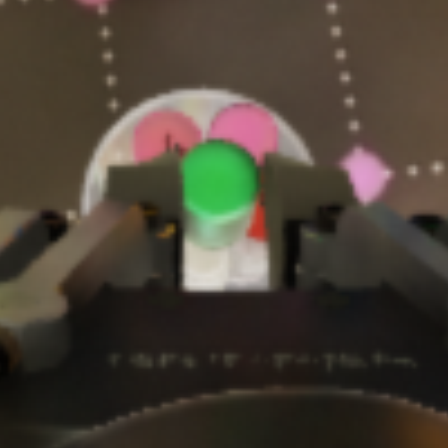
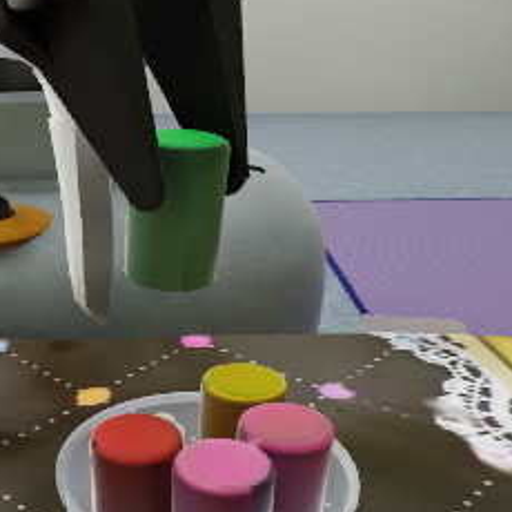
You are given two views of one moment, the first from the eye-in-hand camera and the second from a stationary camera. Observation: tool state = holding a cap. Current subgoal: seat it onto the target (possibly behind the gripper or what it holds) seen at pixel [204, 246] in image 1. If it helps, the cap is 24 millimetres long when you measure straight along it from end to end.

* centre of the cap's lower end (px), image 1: [213, 212]
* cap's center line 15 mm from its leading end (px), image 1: [216, 190]
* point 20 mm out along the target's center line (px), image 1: [209, 230]
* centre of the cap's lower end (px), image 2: [170, 273]
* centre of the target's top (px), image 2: [162, 415]
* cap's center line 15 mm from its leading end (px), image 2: [176, 190]
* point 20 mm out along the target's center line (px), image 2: [163, 323]
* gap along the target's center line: 30.6 mm
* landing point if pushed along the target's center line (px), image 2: [167, 419]
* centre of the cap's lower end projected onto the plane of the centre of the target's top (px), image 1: [206, 239]
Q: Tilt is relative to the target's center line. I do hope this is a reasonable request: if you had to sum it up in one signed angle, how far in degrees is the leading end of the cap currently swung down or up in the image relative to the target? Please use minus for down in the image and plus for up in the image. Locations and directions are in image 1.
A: -4°
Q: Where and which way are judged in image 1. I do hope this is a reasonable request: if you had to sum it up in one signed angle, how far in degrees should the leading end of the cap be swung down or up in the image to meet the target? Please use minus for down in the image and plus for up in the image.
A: +4°
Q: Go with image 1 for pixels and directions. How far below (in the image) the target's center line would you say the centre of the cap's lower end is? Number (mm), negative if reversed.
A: -1.8
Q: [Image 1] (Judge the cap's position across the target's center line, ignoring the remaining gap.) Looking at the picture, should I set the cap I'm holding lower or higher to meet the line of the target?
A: lower
